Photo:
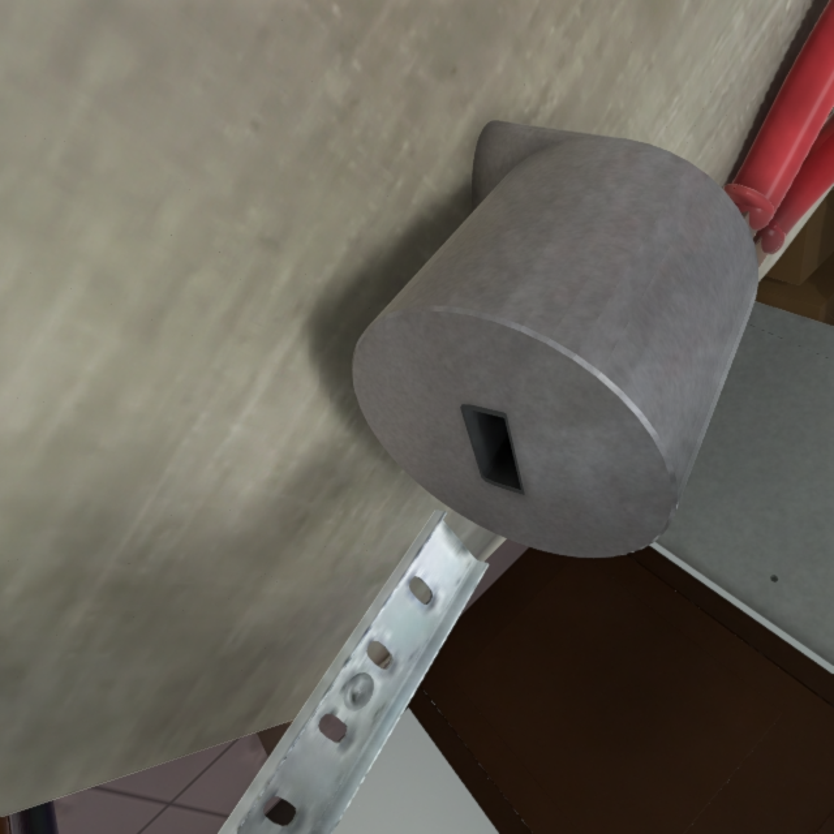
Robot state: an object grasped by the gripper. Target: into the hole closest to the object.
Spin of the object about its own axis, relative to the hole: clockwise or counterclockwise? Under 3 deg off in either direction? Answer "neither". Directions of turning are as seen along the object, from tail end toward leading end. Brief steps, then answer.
Across its leading end, its midline runs from (439, 510) to (482, 563)
Matched to the hole, that would run from (451, 513) to (470, 558)
So it's rolled about 21° counterclockwise
Final answer: counterclockwise
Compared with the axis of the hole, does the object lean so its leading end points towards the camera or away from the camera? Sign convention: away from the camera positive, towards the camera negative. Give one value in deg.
-2
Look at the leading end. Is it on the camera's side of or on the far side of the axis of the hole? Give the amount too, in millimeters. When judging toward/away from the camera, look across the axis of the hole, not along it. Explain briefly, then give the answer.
Leading end at (461, 537), hole at (493, 450)
Gap along the axis ≈ 15.9 mm
Pushed straight in, it lands at (499, 474)
Its miss has a component of 17.2 px away from the camera
Scale that way ≈ 2.6 px/mm
Offset = 17.2 / 2.6 = 6.6 mm
Final answer: 6.6 mm to the far side
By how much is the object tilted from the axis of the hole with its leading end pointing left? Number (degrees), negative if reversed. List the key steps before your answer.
Leading end at (461, 537)
50 mm back along its center line: (292, 807)
If it were straight, that would be at (296, 812)
The difference has a component of 5.5 px left
At about 6.97 px/mm, that's 5.5 / 6.97 = 0.8 mm
Its tail end leans asin(0.8 / 50) = 1° that way, so its leading end points right
Final answer: -1
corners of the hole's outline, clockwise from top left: (462, 407), (504, 418), (521, 490), (483, 478)
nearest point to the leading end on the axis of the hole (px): (453, 514)
